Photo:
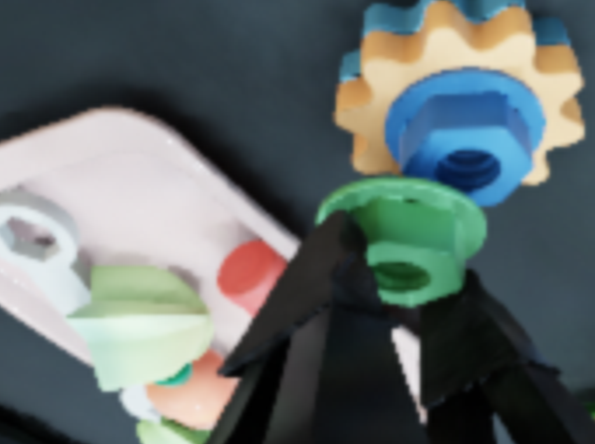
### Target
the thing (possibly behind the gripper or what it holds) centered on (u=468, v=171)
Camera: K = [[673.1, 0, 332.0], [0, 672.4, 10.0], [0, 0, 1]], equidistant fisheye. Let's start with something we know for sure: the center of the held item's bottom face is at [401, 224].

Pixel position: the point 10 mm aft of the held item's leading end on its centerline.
[398, 266]
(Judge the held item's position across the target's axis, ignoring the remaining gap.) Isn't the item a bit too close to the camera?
No
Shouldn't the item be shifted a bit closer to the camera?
Yes
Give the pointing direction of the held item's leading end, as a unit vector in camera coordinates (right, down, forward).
[0.13, -0.64, 0.76]
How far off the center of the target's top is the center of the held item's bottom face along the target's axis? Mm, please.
5.8 mm
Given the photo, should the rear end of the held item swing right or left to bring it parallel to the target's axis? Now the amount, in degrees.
3° right
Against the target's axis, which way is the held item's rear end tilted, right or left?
Left
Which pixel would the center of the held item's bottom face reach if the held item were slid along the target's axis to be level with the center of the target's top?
[402, 202]
